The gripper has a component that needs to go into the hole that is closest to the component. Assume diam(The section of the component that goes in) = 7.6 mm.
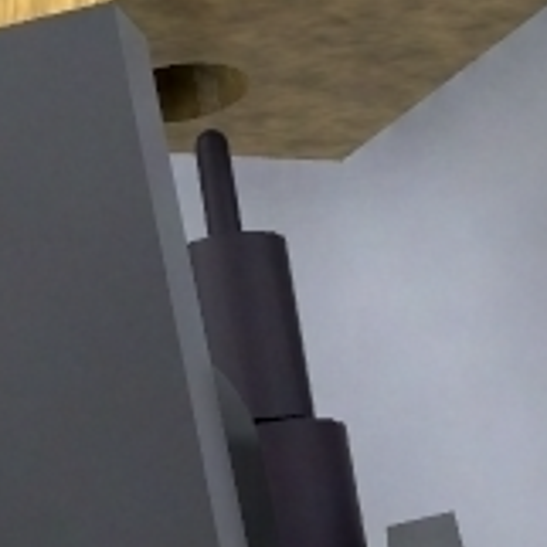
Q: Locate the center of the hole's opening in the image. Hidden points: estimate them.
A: (176, 94)
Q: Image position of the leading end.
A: (209, 130)
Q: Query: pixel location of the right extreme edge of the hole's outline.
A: (250, 82)
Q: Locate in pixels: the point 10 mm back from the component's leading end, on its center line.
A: (231, 276)
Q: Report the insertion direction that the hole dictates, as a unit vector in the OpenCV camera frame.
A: [-0.17, -0.89, 0.43]
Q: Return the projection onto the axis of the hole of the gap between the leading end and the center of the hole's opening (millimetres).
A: 3 mm
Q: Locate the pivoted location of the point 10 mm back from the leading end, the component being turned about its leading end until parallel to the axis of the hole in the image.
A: (231, 274)
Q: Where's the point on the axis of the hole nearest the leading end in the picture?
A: (182, 134)
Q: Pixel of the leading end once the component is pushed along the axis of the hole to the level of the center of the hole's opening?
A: (202, 90)
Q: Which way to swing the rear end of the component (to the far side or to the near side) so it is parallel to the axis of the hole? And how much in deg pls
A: near side, 2°
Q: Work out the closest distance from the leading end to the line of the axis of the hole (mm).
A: 2 mm
